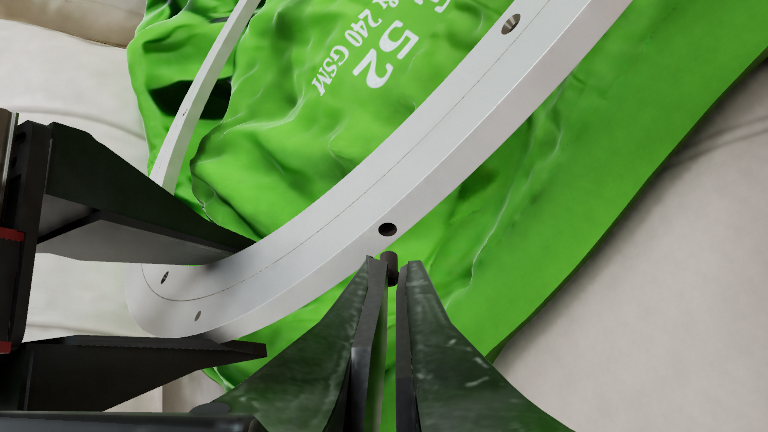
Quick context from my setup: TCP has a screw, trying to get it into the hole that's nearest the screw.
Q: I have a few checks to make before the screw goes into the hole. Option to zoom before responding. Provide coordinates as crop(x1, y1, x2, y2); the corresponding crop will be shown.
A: crop(350, 190, 450, 290)
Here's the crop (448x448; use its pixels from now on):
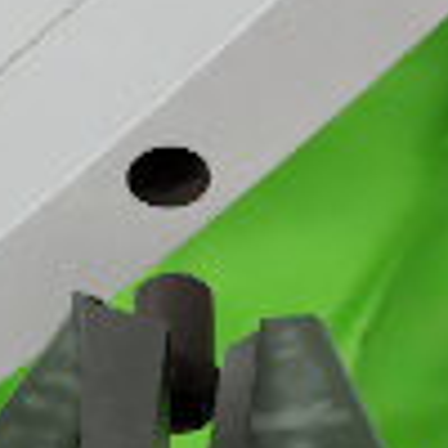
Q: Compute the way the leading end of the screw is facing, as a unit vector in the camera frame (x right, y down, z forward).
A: [-0.01, -0.70, 0.71]
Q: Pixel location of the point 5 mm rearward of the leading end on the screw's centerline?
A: (174, 375)
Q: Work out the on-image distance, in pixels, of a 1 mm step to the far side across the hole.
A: 14.0
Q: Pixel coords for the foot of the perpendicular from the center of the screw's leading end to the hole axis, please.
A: (173, 292)
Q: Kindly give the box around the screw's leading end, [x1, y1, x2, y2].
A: [131, 272, 214, 327]
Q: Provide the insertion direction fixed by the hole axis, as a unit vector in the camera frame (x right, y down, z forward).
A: [-0.02, -0.67, 0.75]
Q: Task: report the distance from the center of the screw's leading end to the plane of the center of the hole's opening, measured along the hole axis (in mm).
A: 8.5 mm
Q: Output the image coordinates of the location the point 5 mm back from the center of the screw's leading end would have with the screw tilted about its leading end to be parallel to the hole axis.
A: (175, 372)
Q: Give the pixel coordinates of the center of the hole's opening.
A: (168, 177)
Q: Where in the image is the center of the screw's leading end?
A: (172, 300)
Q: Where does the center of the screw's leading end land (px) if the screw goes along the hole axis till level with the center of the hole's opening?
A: (168, 185)
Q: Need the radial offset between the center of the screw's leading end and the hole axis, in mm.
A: 0.6 mm
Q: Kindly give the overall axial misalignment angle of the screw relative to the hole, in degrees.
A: 3°
